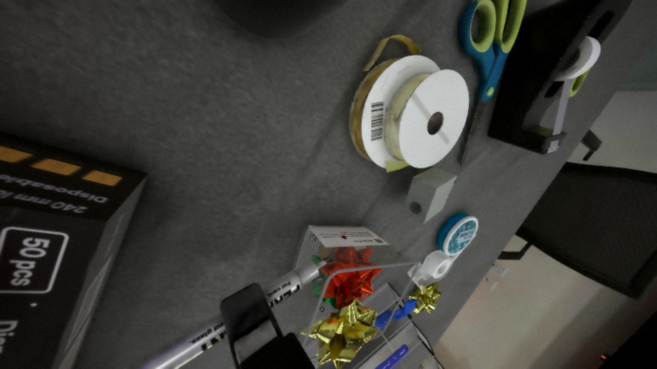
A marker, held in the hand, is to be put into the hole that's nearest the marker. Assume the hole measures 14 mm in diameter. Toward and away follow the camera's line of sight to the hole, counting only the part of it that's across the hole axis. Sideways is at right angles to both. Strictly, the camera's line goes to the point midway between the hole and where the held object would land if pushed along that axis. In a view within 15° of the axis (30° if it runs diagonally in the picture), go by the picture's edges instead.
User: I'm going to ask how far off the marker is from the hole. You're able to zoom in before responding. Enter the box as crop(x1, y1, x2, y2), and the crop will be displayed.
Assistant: crop(220, 140, 440, 360)
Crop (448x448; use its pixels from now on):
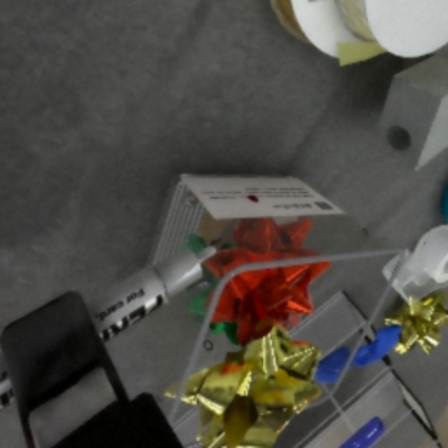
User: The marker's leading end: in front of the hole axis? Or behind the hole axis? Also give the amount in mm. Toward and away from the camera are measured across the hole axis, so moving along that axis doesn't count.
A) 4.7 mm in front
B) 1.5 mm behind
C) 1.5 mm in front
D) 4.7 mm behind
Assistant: A
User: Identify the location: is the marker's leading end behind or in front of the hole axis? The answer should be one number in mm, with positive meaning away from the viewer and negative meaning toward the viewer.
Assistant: -4.7
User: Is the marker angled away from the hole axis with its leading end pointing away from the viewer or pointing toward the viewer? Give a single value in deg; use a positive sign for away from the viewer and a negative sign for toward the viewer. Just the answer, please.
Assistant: -6
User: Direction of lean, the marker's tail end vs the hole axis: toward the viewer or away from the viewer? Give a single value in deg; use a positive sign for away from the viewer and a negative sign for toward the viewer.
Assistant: +6
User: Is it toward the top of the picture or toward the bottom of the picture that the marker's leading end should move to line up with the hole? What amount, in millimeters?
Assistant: Down, 2.8 mm
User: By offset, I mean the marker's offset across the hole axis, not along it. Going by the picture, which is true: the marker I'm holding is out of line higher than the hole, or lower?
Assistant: higher
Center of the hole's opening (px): (398, 138)
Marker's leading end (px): (215, 248)
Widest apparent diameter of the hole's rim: 28 px
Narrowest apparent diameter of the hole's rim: 21 px
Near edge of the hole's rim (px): (407, 132)
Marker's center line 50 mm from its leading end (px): (72, 335)
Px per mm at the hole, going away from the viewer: 1.6
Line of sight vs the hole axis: 38°
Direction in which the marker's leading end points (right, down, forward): [0.82, -0.32, 0.48]
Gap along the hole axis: 122.6 mm
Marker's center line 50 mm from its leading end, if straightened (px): (74, 338)
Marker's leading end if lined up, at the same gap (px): (214, 258)
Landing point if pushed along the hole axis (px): (400, 129)
